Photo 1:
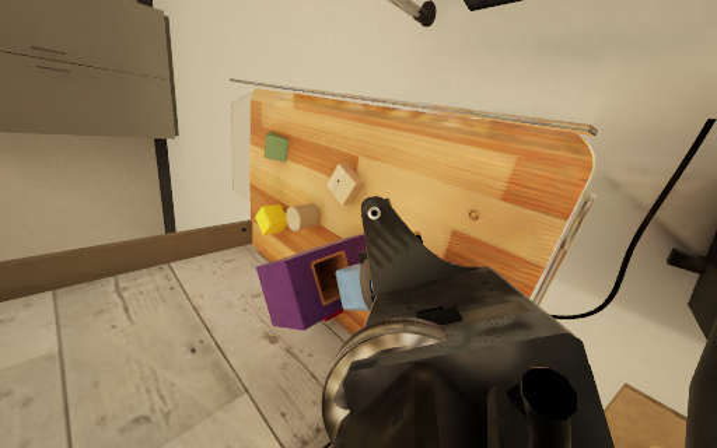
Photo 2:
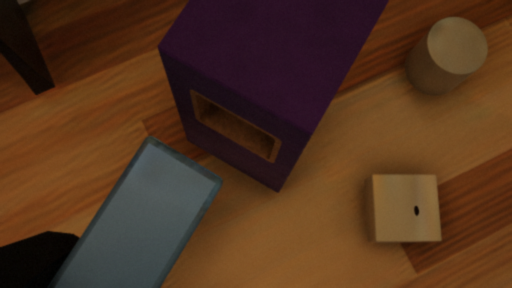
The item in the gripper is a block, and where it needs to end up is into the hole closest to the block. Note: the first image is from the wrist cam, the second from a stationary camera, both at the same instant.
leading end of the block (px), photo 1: (351, 285)
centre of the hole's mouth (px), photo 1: (334, 276)
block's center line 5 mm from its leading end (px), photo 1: (356, 285)
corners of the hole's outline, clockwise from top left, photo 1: (313, 264), (342, 253), (352, 287), (324, 302)
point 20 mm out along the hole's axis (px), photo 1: (351, 275)
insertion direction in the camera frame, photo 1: [-0.68, 0.20, 0.71]
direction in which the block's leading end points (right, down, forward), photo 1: [-0.72, 0.20, 0.66]
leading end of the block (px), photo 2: (188, 161)
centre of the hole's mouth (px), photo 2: (234, 129)
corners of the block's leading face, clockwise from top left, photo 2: (148, 132), (225, 179), (222, 185), (156, 145)
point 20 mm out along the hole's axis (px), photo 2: (204, 178)
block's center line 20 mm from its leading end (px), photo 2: (155, 212)
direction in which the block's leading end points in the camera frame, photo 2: [0.51, -0.84, 0.18]
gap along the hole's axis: 17.7 mm
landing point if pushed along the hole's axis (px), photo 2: (215, 117)
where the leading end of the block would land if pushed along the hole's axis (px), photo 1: (336, 286)

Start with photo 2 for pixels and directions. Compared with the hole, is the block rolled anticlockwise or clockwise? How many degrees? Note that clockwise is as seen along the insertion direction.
6 degrees clockwise

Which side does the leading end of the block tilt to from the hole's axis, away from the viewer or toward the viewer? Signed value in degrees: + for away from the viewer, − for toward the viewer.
-3

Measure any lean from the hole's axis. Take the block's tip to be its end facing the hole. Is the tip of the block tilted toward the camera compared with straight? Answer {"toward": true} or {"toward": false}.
{"toward": true}

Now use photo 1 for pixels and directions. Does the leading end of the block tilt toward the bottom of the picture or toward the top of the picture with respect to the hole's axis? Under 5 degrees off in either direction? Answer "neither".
neither
